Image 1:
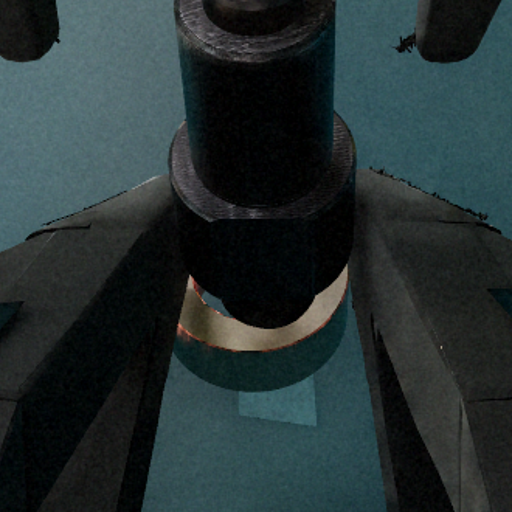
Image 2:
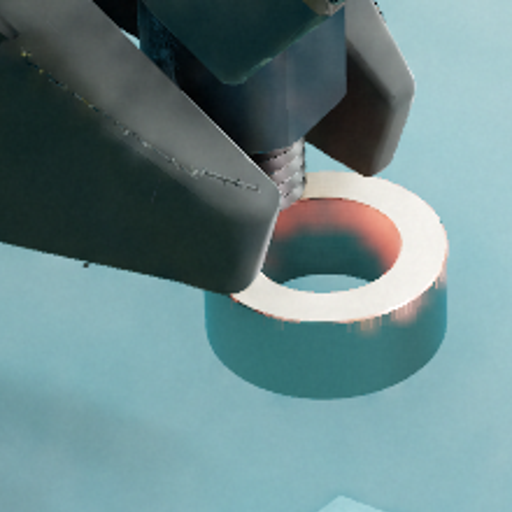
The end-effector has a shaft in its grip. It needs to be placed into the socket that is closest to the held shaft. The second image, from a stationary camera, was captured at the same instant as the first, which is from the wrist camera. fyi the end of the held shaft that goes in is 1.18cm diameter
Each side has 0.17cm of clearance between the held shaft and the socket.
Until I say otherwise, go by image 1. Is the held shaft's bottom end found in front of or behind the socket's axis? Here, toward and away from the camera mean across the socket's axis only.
in front

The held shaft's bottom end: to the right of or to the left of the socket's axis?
right

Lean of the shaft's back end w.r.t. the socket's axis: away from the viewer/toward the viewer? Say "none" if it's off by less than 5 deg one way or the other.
none

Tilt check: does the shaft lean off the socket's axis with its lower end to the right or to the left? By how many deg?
0 deg
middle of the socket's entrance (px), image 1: (252, 269)
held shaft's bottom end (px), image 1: (266, 294)
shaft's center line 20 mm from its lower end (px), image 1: (261, 192)
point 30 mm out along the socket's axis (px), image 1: (242, 114)
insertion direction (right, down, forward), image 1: [0.05, 0.51, 0.86]
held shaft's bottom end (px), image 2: (251, 191)
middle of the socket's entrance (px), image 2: (324, 244)
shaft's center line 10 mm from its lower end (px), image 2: (248, 110)
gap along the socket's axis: 5.3 mm
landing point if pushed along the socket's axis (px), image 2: (253, 232)
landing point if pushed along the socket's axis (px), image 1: (267, 317)
